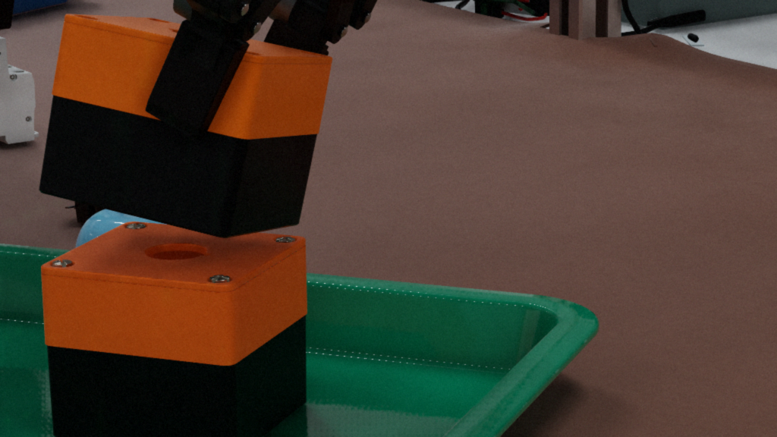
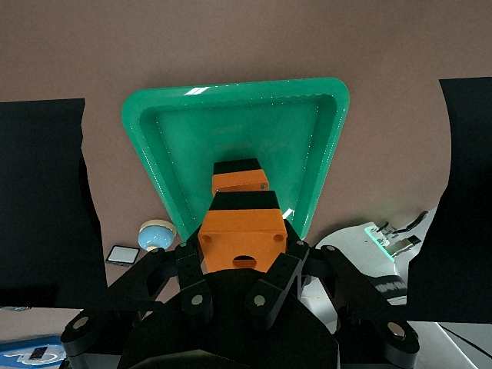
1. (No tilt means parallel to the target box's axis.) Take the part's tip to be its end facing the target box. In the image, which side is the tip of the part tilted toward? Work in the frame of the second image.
Right
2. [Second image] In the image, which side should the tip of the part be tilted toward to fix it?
Left
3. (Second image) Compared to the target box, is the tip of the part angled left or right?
Right.
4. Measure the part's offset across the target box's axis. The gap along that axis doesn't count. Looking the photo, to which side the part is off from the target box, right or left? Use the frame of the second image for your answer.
Right
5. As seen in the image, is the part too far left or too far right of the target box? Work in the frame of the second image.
Too far right
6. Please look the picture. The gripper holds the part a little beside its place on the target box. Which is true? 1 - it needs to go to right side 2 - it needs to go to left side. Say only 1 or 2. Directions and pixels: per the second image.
2
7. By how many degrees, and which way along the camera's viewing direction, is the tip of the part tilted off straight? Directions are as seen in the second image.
9.3° away from the camera
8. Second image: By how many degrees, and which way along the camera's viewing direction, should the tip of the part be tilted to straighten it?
9.3° toward the camera
